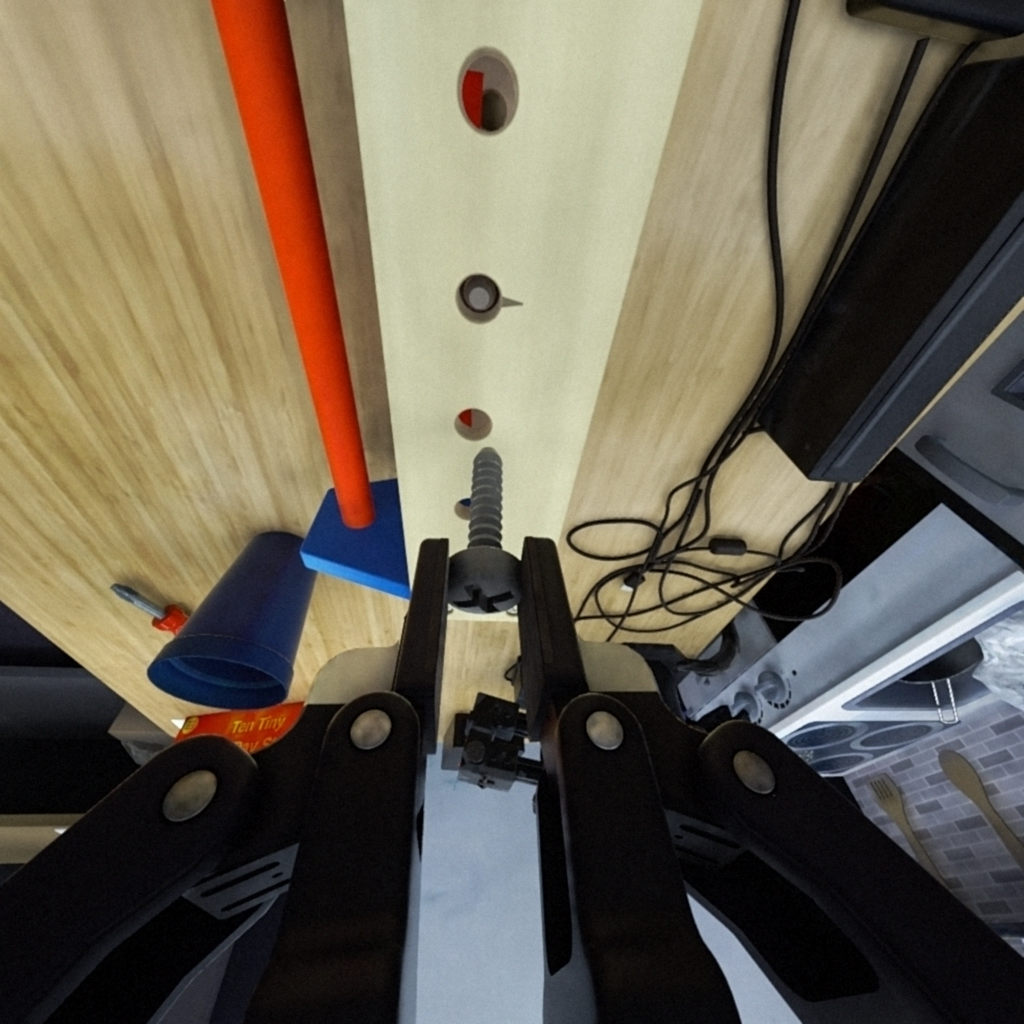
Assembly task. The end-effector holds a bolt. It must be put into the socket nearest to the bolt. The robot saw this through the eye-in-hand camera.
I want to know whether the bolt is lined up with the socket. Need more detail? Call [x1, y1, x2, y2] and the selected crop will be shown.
[390, 370, 560, 540]
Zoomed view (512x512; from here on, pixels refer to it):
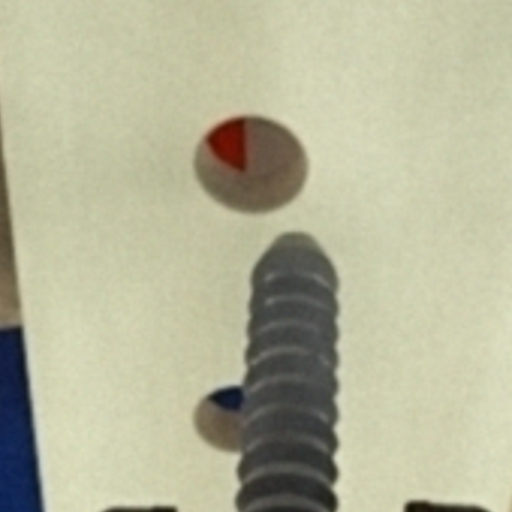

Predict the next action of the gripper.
Tilt the bolt's rear end 7° toward the camera, pivoting on its leading end. Move the bolt 5.2 mm left and 1.7 mm away from the camera. Then slide it straight in.
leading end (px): (295, 251)
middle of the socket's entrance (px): (251, 166)
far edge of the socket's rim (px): (250, 211)
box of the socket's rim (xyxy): [198, 118, 304, 211]
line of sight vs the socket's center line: 31°
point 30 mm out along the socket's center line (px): (240, 330)
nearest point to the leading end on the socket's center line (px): (245, 261)
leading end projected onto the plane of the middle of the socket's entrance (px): (297, 156)
